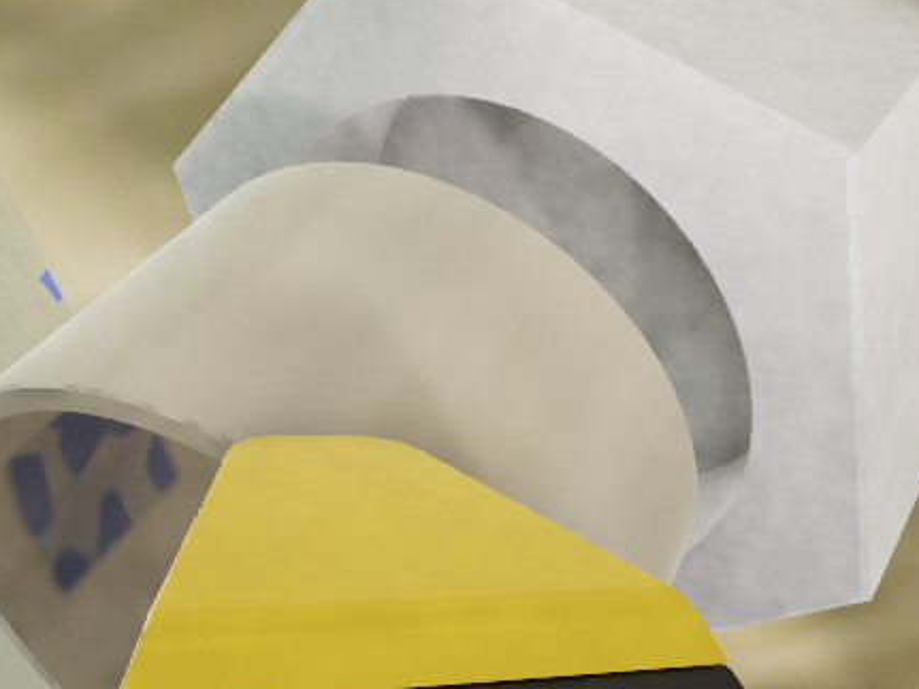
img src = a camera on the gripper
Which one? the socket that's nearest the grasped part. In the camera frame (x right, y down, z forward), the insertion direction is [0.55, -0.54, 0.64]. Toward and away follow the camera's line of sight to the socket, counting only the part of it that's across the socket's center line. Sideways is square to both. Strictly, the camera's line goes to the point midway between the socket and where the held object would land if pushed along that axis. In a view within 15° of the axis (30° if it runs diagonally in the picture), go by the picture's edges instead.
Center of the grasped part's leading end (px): (416, 428)
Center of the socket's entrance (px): (486, 363)
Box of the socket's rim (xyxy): [275, 95, 749, 578]
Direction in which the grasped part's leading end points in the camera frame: [0.46, -0.60, 0.65]
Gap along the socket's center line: 19.1 mm
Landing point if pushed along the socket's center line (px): (484, 361)

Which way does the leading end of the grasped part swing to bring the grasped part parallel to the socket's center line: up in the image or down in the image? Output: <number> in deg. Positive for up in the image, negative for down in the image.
-6

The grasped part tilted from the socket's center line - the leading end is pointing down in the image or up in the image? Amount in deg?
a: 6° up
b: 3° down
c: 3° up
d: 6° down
a

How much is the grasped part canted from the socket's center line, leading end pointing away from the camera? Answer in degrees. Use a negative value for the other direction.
1

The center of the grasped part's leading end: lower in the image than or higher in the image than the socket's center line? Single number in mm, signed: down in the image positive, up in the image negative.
-0.4
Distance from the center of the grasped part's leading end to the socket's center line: 0.4 mm
